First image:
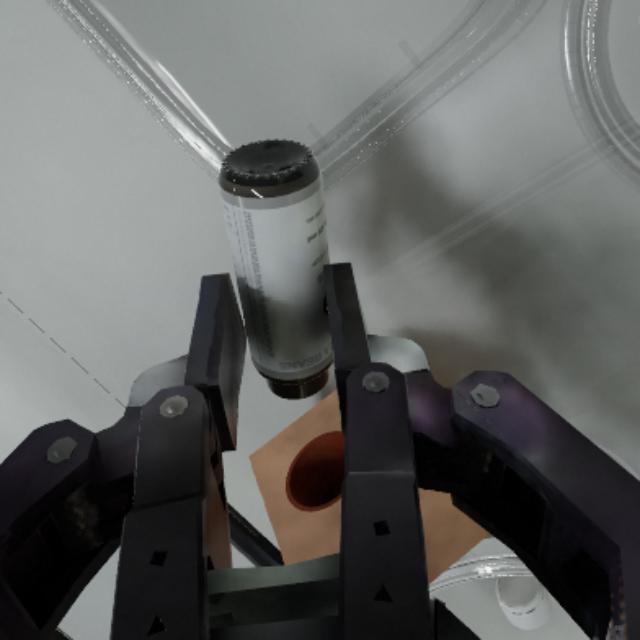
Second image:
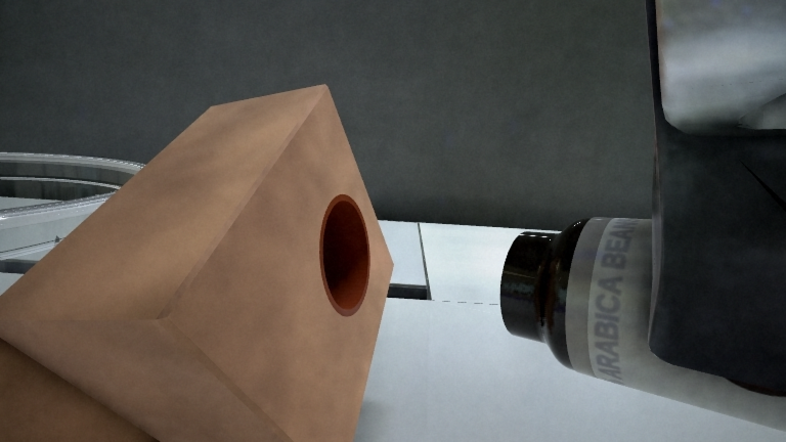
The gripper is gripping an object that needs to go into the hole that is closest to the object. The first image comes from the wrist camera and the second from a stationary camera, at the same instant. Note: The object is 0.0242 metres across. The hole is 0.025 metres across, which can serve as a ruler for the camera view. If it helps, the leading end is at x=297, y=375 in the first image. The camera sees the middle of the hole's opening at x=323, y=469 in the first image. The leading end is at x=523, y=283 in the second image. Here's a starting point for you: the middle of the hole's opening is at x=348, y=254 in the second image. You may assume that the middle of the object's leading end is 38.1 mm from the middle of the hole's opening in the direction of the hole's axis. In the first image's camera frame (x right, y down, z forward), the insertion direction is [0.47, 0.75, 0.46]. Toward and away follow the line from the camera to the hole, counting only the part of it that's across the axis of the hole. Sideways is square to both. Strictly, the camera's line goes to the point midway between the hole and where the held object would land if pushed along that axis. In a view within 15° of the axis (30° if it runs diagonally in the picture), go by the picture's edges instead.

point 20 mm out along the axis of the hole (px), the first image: x=291, y=432
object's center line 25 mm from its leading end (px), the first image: x=288, y=308
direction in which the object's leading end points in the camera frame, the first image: [0.06, 0.85, 0.53]
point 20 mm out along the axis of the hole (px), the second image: x=433, y=249
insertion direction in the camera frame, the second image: [-0.95, 0.07, 0.30]
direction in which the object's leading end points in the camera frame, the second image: [-0.75, -0.05, 0.66]
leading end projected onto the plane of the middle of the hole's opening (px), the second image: x=327, y=288
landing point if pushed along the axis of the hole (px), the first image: x=358, y=451
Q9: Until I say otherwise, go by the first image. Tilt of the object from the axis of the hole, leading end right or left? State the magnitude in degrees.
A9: 21° left
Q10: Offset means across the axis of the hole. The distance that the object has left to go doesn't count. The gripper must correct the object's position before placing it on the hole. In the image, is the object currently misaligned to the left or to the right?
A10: To the right
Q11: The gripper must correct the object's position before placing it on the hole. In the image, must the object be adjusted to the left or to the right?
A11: To the left
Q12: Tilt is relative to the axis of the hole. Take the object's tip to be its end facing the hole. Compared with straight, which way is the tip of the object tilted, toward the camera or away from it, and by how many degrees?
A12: Away from the camera, 14°
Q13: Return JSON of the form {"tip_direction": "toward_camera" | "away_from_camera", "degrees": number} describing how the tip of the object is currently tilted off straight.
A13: {"tip_direction": "away_from_camera", "degrees": 14}
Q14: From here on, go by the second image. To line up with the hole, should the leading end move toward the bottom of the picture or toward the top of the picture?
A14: up
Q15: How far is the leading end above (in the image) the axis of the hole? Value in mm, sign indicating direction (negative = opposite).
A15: -7.1
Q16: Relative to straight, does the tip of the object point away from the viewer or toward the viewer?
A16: away
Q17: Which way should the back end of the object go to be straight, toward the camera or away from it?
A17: Away from the camera, by 23°.
